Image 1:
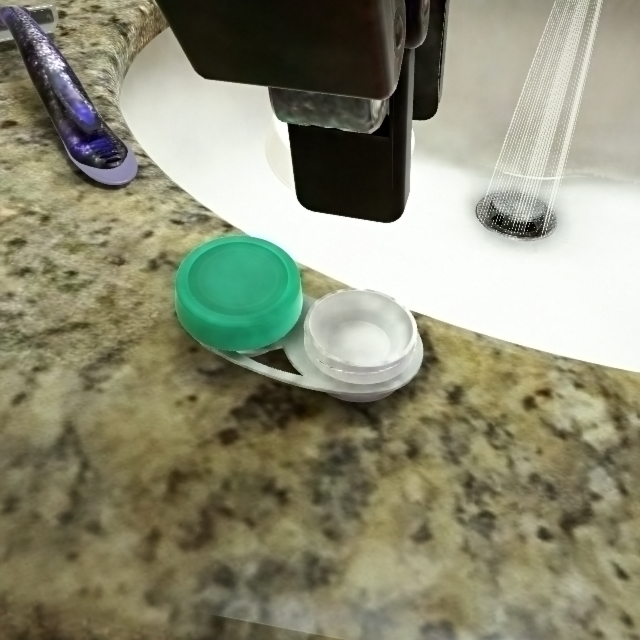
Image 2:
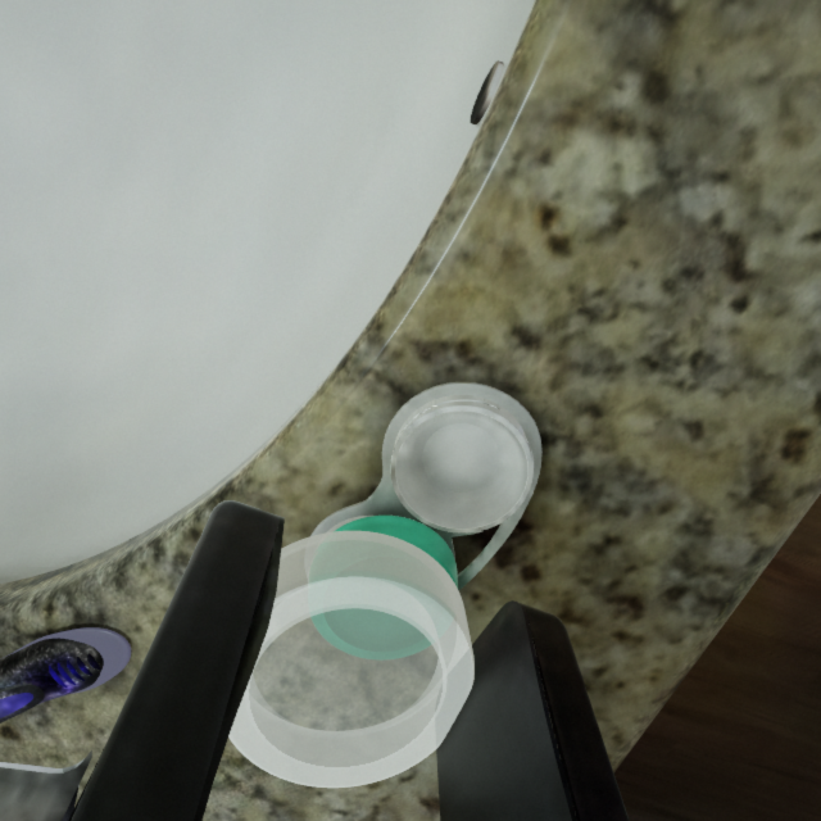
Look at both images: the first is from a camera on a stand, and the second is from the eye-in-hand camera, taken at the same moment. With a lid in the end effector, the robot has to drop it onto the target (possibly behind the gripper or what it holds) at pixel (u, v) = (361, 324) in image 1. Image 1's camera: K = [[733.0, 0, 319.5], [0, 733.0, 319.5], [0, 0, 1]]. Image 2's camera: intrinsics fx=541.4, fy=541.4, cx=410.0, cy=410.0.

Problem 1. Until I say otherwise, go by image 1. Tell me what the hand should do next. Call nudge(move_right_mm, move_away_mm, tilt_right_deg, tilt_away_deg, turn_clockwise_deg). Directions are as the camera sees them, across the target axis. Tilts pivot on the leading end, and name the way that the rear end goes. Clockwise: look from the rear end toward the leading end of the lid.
nudge(9.7, -13.3, -8, 10, 0)
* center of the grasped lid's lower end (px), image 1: (337, 156)
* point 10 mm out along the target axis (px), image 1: (365, 293)
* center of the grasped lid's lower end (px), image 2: (346, 639)
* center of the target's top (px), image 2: (461, 472)
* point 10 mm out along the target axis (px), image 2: (462, 499)
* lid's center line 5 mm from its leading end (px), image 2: (347, 666)
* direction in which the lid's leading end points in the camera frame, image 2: [-0.13, -0.27, 0.95]
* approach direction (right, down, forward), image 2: [0.07, -0.36, 0.93]
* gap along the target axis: 3.7 cm
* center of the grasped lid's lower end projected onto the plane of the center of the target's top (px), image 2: (380, 496)
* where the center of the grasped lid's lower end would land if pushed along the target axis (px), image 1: (326, 284)
